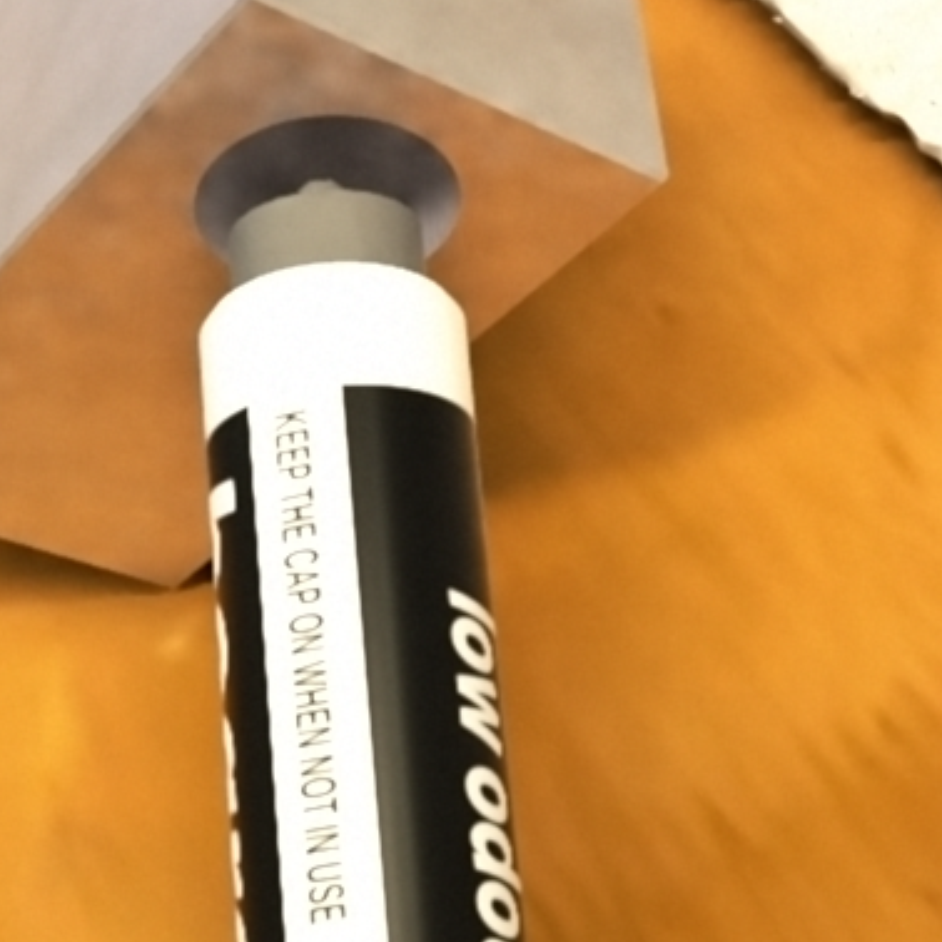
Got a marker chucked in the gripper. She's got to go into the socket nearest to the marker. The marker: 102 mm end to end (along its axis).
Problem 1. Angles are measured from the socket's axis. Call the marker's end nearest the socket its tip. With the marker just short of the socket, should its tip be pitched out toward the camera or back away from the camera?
Back away from the camera
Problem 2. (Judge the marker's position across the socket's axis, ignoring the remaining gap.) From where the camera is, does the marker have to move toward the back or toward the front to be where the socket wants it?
back
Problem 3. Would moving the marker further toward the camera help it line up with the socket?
No
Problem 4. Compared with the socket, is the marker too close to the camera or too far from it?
Too close
